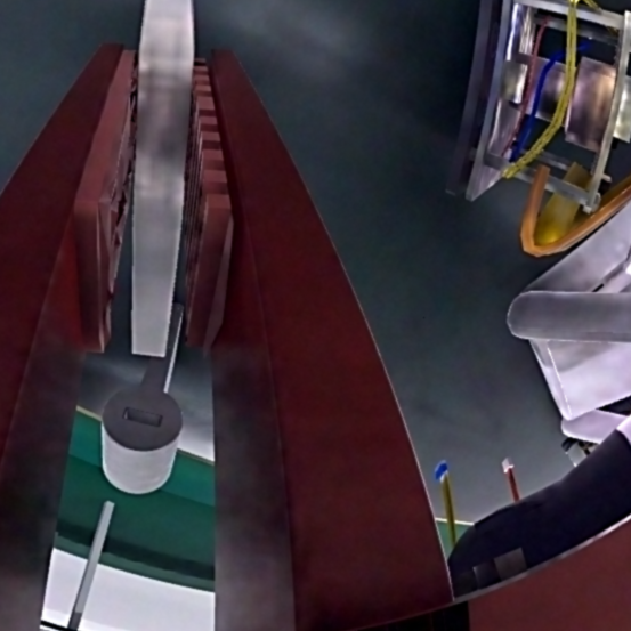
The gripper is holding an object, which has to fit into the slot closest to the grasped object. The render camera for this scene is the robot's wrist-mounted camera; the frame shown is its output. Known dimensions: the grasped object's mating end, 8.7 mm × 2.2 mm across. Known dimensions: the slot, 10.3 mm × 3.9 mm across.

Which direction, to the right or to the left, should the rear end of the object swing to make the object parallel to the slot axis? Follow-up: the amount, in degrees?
1° right
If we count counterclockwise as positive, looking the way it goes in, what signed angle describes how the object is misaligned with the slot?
8°
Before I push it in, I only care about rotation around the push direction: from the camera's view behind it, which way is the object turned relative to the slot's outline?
Counterclockwise
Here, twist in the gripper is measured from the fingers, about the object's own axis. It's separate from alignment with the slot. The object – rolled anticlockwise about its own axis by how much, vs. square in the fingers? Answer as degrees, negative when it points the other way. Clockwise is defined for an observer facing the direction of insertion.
-3
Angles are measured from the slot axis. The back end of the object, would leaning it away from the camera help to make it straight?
Yes
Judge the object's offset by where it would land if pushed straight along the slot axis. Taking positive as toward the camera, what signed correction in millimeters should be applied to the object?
+2.0 mm
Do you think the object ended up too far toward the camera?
No
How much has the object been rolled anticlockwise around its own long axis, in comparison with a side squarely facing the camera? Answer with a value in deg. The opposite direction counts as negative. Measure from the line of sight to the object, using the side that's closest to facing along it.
-3
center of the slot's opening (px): (142, 417)
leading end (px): (148, 352)
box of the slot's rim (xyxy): [123, 407, 161, 426]
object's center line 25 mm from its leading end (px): (154, 285)
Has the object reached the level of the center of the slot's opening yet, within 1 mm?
no
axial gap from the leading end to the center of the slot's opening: 28.9 mm
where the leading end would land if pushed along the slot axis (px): (142, 411)
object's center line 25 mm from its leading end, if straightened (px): (156, 279)
